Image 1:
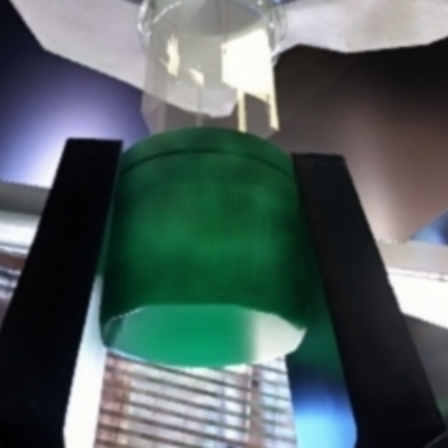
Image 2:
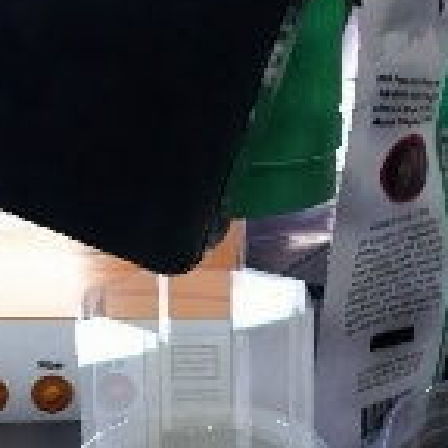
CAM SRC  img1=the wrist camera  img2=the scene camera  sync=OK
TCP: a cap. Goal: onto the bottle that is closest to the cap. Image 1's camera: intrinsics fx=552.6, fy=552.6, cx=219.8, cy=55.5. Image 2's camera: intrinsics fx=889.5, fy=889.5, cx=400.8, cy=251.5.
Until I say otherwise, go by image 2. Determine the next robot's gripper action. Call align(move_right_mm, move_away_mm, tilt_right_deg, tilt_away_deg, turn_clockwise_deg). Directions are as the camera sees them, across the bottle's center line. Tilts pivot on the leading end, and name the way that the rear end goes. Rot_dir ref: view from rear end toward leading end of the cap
align(0.6, -0.8, -1, 0, 0)
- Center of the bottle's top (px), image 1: [210, 120]
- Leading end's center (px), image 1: [205, 179]
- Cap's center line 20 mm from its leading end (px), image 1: [201, 333]
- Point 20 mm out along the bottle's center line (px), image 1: [209, 249]
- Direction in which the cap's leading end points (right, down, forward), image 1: [0.00, -0.72, 0.69]
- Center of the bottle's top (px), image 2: [198, 297]
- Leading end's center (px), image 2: [189, 188]
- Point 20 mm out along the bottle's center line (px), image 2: [193, 66]
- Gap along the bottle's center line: 10 mm
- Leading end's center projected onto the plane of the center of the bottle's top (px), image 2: [191, 294]
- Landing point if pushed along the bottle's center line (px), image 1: [206, 123]
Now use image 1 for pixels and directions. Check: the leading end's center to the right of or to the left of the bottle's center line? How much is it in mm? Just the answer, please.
Left, 1 mm
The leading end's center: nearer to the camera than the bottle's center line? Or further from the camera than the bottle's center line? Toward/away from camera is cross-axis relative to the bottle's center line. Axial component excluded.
Further
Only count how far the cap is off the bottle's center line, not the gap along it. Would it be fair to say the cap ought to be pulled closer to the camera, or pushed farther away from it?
pulled
